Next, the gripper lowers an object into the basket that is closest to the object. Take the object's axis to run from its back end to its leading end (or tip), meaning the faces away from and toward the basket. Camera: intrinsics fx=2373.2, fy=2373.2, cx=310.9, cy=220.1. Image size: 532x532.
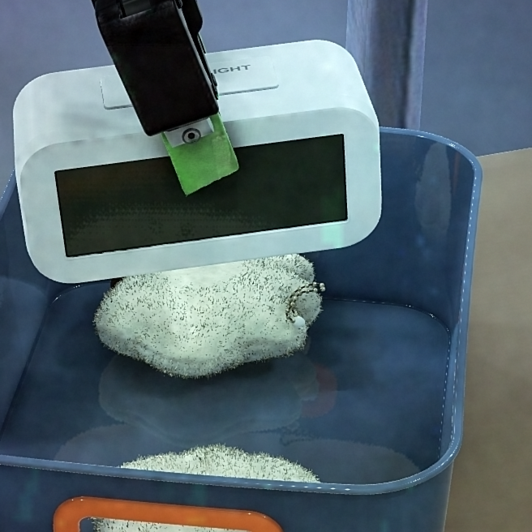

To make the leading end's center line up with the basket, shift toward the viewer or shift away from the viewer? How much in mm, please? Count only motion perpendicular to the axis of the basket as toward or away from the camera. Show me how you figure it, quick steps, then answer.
Leading end at (203, 233), basket at (221, 282)
Gap along the axis ≈ 20.3 mm
Pushed straight in, it lands at (202, 277)
Its miss has a component of 4.8 px away from the viewer
Scale that way ≈ 1.27 px/mm
Offset = 4.8 / 1.27 = 3.8 mm
So: toward, 3.8 mm

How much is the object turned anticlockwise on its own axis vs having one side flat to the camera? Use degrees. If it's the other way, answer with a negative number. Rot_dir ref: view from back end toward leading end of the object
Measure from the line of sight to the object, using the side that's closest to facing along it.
4

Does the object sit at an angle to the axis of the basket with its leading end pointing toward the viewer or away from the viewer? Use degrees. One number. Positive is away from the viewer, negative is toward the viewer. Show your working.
If it were straight, the object would be seen about 61° from end-on
It's seen about 53° from end-on
Its back end leans 61 - 53 = 8° toward the viewer, so its leading end points away from the viewer
So: 8

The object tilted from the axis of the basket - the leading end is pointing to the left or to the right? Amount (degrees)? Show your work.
Leading end at (203, 233)
20 mm back along its center line: (199, 192)
If it were straight, that would be at (204, 188)
The difference has a component of 4.4 px to the left
At about 2.57 px/mm, that's 4.4 / 2.57 = 1.7 mm
Its back end leans asin(1.7 / 20) = 5° that way, so its leading end points to the right
So: right, 5°
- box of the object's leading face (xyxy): [54, 180, 356, 287]
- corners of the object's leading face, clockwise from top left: (54, 218), (337, 180), (356, 248), (62, 287)
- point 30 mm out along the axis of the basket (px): (222, 216)
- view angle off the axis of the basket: 60°
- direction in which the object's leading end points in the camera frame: [0.05, 0.80, 0.60]
